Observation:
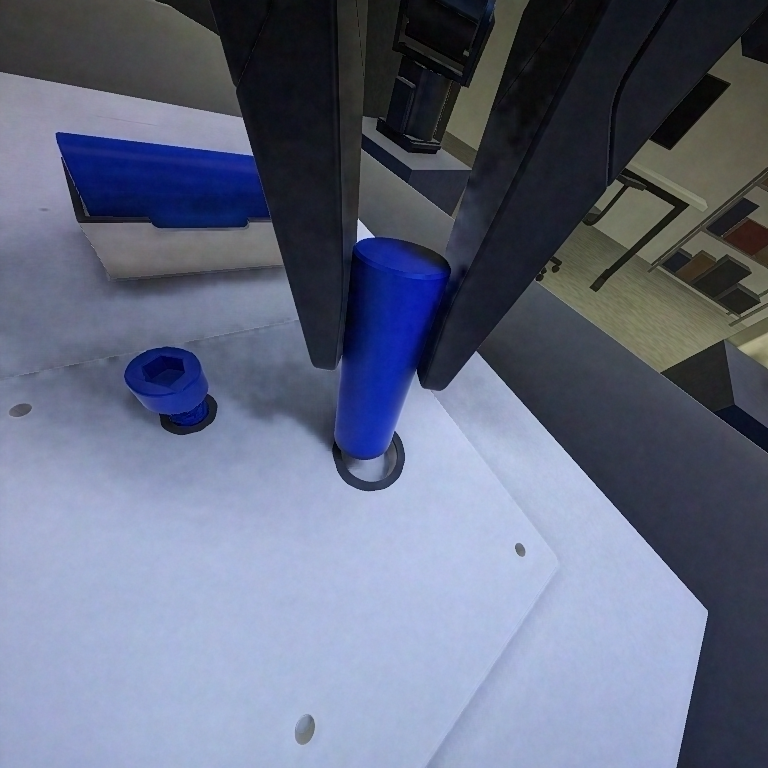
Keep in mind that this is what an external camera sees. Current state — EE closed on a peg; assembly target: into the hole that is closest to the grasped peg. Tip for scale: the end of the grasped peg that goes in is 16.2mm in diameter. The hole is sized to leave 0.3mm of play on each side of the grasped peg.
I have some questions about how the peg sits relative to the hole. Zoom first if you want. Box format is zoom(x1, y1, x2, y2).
zoom(250, 200, 560, 510)
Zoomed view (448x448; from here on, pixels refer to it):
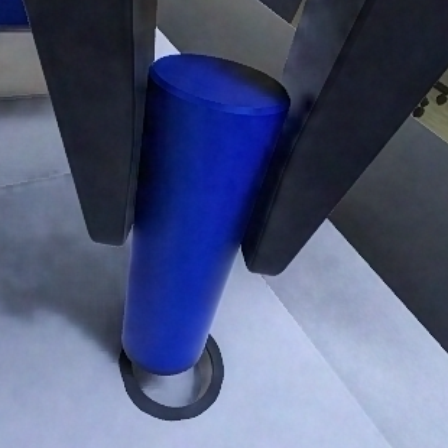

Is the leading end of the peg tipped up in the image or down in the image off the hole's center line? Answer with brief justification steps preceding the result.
Leading end at (163, 340)
30 mm back along its center line: (190, 220)
If it were straight, that would be at (214, 253)
The difference has a component of 32.0 px up in the image
At about 5.5 px/mm, that's 32.0 / 5.5 = 5.8 mm
Its top leans asin(5.8 / 30) = 11° that way, so its leading end points down in the image
Final answer: down

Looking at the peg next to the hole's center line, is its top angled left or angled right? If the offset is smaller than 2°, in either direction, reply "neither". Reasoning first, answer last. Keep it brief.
Leading end at (163, 340)
30 mm back along its center line: (190, 220)
If it were straight, that would be at (214, 253)
The difference has a component of 21.7 px left
At about 6.86 px/mm, that's 21.7 / 6.86 = 3.2 mm
Its top leans asin(3.2 / 30) = 6° that way, so its leading end points right
Final answer: left

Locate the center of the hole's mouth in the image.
(173, 363)

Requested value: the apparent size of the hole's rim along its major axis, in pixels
85

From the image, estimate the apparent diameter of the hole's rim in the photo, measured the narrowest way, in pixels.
77

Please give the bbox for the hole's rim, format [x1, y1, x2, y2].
[131, 325, 213, 407]

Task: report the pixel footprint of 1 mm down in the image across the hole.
4.7

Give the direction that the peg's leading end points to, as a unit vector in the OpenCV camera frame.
[-0.19, 0.71, 0.68]

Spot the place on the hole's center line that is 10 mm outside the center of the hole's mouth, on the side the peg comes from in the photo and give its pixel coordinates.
(187, 344)

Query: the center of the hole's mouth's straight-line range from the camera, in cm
8.1 cm

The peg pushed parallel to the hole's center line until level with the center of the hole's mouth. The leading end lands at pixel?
(158, 347)

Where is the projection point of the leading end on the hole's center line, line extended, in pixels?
(178, 356)
